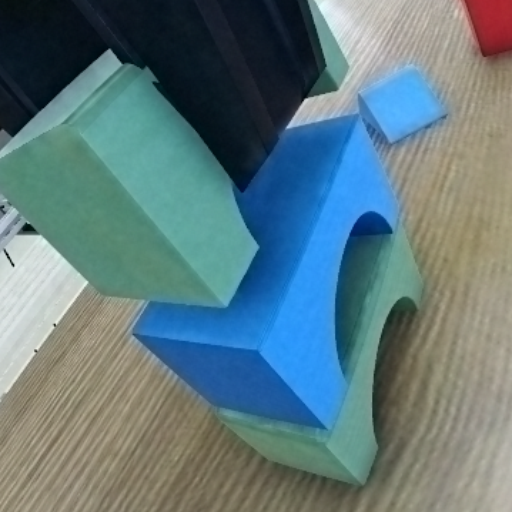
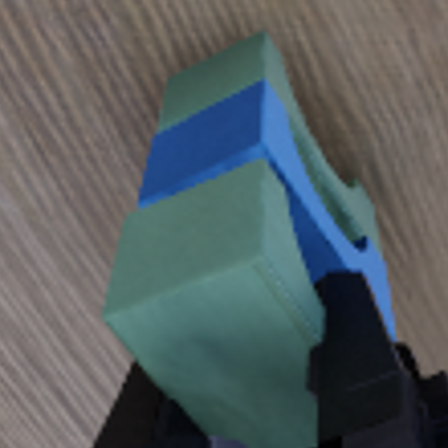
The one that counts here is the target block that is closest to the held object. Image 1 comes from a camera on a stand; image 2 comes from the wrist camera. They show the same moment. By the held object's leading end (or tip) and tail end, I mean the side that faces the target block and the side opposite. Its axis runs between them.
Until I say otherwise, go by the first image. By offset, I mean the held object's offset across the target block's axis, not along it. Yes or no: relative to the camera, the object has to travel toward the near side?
Yes
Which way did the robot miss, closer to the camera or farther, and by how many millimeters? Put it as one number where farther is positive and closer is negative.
+1.2 mm
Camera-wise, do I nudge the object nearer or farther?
nearer
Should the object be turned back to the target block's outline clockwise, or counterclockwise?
counterclockwise
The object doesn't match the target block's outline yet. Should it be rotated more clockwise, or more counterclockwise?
It should be rotated more counterclockwise.
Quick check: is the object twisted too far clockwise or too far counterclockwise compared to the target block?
clockwise
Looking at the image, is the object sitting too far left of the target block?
No
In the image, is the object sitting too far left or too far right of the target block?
Right
